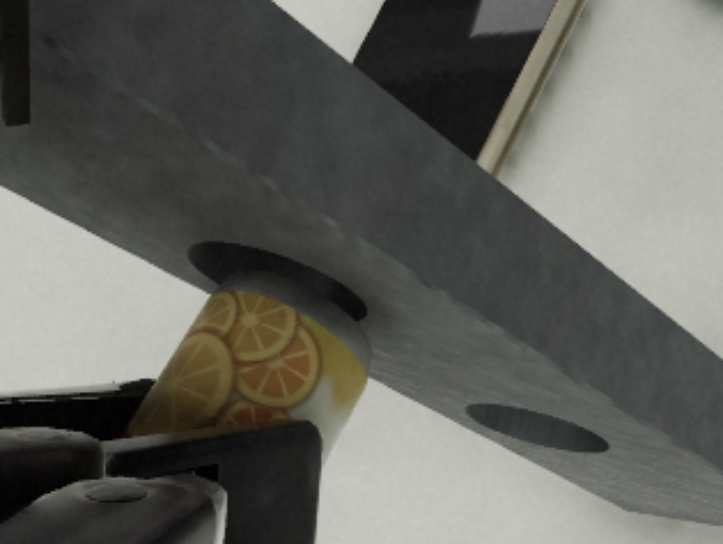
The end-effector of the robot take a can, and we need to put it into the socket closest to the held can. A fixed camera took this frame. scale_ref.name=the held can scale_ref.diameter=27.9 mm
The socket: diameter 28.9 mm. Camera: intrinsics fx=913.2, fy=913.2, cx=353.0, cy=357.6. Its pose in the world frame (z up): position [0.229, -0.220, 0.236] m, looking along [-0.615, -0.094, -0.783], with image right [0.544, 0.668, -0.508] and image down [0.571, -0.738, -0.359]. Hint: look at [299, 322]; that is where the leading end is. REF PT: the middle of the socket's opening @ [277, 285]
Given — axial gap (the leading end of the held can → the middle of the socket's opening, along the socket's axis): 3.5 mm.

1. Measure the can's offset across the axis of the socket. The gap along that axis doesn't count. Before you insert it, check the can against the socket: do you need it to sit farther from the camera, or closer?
Closer
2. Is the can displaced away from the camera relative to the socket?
Yes
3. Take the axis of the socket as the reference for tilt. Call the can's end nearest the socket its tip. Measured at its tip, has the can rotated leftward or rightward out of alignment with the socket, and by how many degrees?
Rightward, 10°
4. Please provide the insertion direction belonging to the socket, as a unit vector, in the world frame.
[-0.51, 0.86, 0.00]
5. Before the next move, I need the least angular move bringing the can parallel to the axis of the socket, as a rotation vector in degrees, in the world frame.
[12, 7, 1]
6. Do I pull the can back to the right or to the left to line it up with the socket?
left
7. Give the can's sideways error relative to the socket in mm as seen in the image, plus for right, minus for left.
+5.1 mm
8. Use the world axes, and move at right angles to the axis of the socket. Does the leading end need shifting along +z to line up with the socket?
yes
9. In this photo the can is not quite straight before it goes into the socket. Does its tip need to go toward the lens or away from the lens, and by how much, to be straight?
Toward the lens, 10°
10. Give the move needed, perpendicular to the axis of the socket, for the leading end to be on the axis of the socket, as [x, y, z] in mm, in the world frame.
[-1.0, -0.6, 6.4]
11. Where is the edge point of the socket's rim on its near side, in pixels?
[285, 256]
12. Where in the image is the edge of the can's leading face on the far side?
[285, 351]
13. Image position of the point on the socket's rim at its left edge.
[186, 253]
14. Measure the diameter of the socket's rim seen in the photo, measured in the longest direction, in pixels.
190 px
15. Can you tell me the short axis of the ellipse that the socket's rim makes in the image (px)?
53 px
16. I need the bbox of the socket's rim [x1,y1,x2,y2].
[186, 241, 367, 322]
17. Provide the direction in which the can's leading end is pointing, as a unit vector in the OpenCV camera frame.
[0.43, -0.81, 0.41]
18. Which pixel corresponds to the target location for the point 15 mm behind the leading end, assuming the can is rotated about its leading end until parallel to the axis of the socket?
[268, 412]
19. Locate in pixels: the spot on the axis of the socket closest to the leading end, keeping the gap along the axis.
[269, 305]
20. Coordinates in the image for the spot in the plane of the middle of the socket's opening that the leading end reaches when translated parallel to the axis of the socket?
[306, 302]
